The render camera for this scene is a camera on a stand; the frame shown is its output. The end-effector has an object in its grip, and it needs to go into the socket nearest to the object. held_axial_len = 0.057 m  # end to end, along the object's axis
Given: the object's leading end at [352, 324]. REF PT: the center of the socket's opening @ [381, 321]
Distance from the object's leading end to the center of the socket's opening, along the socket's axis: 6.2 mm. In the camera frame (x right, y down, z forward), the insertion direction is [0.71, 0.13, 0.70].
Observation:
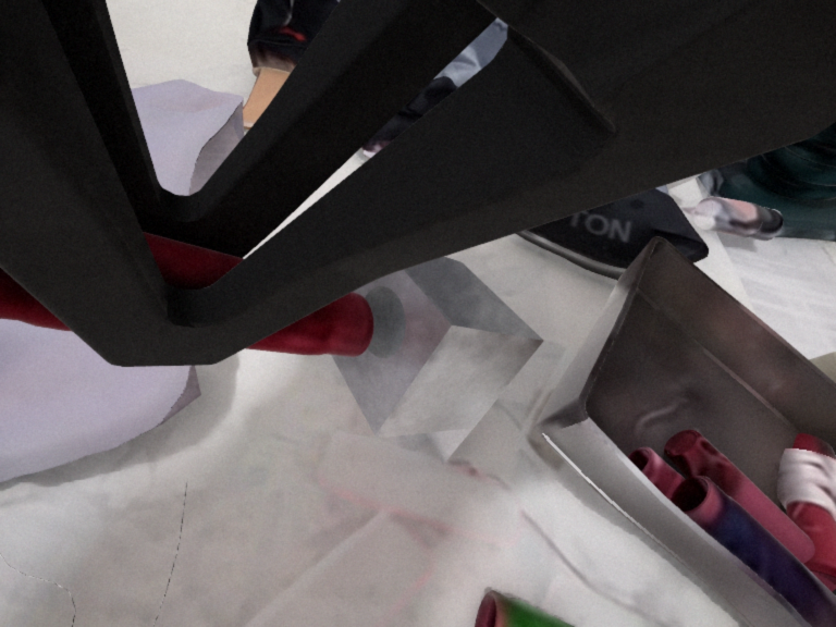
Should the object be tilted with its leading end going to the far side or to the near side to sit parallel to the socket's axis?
near side
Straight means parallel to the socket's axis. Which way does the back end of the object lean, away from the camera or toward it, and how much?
Toward the camera, 4 degrees.
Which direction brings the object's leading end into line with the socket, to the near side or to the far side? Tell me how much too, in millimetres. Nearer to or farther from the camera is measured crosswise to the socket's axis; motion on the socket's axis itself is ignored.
near side, 1.5 mm
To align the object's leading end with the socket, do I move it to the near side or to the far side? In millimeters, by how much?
near side, 1.5 mm
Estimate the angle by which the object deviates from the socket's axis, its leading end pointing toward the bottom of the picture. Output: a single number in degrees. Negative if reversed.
2
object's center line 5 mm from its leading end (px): [333, 320]
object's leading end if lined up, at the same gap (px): [358, 318]
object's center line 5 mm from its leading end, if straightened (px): [332, 321]
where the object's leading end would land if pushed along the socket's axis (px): [375, 327]
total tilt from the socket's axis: 4°
